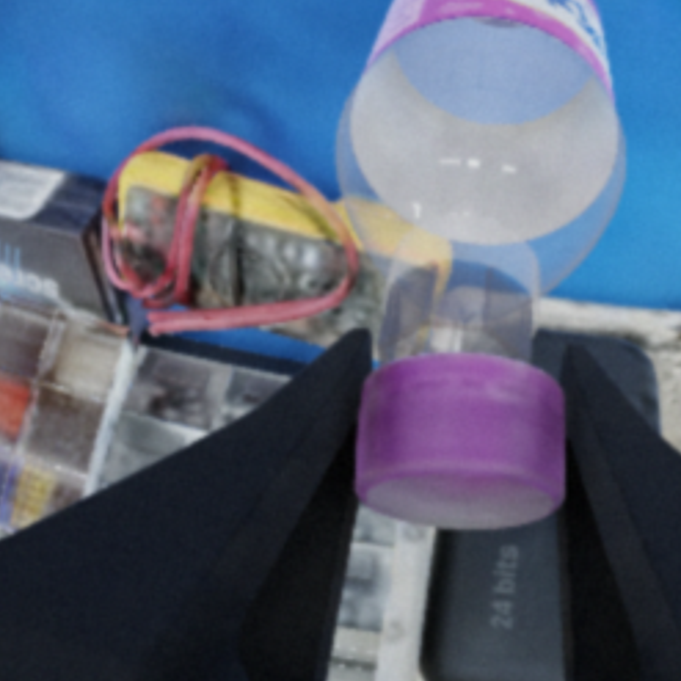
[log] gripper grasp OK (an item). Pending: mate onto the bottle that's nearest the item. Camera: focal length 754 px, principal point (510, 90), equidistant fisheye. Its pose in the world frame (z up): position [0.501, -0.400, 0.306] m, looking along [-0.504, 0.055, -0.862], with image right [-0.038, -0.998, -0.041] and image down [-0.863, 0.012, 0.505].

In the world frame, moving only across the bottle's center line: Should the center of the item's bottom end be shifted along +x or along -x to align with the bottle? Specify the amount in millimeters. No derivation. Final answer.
0.0 mm

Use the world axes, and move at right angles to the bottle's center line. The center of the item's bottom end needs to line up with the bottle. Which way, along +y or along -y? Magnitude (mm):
2.0 mm +y

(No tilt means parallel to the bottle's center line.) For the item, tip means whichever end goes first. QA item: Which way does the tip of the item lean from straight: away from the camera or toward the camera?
The tip leans 11° toward the camera.

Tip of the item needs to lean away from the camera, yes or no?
Yes

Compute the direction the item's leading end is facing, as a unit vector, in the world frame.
[0.19, 0.04, -0.98]

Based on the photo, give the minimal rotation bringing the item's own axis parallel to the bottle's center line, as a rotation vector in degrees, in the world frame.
[-2, 11, 0]

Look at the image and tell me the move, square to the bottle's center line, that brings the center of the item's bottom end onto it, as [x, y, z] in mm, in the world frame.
[0.0, 2.0, 0.0]

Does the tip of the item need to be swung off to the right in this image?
Yes.

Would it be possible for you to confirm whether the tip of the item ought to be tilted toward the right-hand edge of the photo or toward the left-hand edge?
It ought to be tilted toward the right-hand edge.

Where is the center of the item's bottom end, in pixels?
(462, 398)

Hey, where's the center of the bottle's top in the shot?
(453, 372)

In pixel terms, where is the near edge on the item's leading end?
(470, 351)

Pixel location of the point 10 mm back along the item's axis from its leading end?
(460, 459)

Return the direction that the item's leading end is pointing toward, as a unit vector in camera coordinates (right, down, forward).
[0.00, -0.66, 0.75]

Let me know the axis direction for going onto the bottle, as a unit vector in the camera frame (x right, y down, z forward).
[0.04, -0.50, 0.86]

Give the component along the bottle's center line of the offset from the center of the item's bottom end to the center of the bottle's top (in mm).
5.2

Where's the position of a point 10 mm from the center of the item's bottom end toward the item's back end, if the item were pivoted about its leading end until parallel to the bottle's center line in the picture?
(456, 454)

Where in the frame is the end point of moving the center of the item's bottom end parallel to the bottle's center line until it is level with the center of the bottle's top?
(465, 372)

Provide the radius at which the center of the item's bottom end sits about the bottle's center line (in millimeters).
2.0
